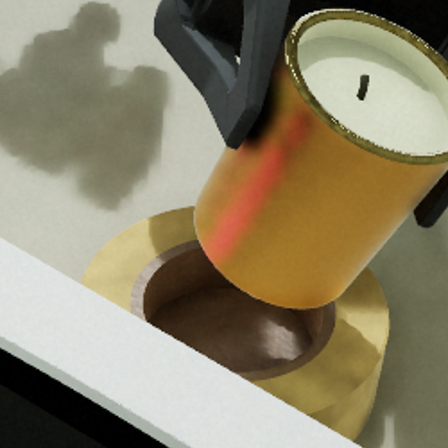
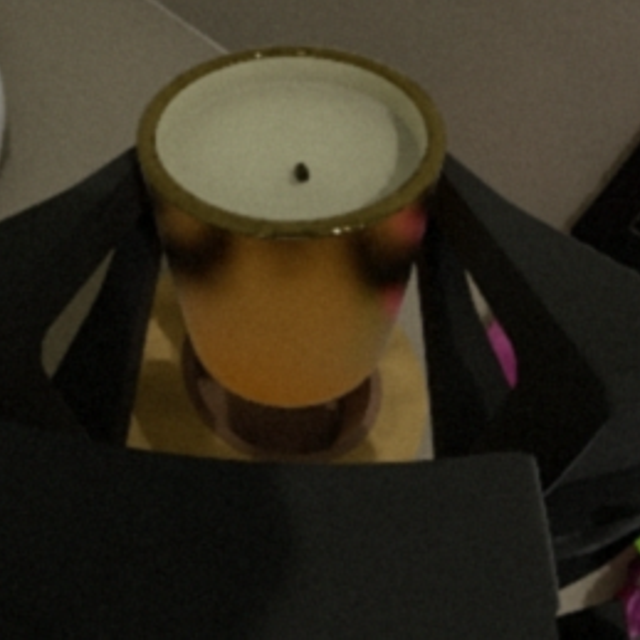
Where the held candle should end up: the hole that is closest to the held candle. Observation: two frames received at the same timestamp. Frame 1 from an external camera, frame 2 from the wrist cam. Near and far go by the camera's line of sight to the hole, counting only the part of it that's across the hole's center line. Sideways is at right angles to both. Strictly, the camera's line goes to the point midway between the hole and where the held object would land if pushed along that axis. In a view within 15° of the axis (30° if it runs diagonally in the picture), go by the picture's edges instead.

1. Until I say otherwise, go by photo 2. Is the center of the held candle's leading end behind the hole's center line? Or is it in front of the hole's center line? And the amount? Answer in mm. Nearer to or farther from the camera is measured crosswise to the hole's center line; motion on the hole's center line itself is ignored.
In front, 4.4 mm

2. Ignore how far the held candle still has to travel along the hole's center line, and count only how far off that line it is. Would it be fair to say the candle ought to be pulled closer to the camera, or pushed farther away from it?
pushed

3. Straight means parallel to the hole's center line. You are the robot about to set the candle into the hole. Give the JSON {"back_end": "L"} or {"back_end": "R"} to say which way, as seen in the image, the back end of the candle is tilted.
{"back_end": "L"}

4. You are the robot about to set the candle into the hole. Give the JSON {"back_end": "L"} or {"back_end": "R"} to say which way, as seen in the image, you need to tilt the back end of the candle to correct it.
{"back_end": "R"}
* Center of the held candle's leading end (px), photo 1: (269, 244)
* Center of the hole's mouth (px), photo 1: (232, 306)
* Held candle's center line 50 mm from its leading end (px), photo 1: (358, 117)
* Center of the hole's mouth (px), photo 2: (286, 370)
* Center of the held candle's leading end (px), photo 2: (290, 324)
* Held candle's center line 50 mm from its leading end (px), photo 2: (291, 174)
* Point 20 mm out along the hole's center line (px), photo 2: (314, 337)
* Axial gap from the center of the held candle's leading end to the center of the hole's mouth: 24.5 mm
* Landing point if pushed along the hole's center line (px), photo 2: (258, 366)
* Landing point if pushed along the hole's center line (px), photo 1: (260, 308)

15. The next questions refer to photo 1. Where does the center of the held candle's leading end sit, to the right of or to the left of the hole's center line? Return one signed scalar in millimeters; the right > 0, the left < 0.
7.9

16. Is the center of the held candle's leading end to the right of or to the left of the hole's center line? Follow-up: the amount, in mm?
Right, 7.9 mm
